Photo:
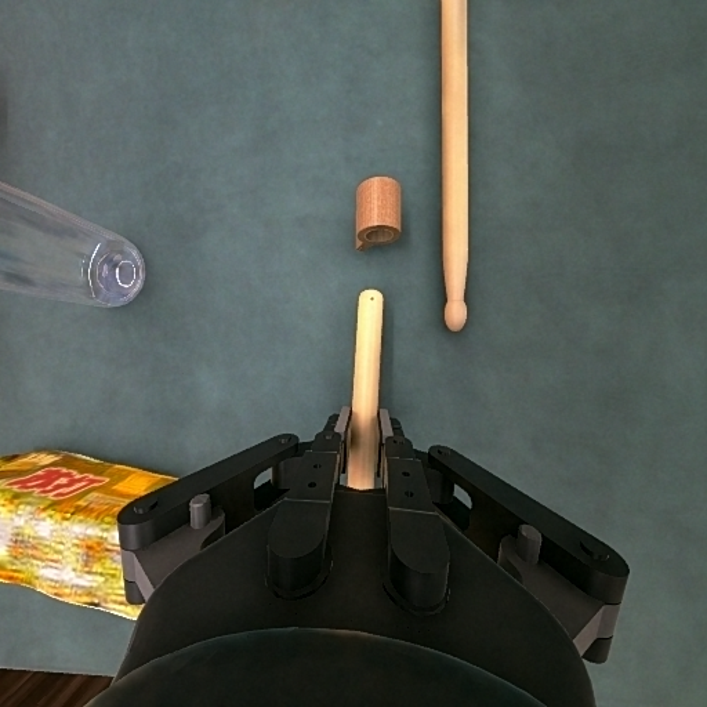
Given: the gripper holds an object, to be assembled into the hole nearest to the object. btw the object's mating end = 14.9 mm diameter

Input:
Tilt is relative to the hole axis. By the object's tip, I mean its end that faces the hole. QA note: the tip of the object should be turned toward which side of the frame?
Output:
Left
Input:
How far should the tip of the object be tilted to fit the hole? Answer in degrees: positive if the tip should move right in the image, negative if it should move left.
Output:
-3.3°
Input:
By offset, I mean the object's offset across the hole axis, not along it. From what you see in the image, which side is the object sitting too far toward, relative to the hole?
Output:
The left
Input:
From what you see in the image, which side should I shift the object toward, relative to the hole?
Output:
The right
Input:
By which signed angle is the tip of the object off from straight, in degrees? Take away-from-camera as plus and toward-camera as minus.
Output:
+5.9°
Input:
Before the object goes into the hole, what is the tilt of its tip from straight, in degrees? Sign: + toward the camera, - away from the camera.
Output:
-5.9°
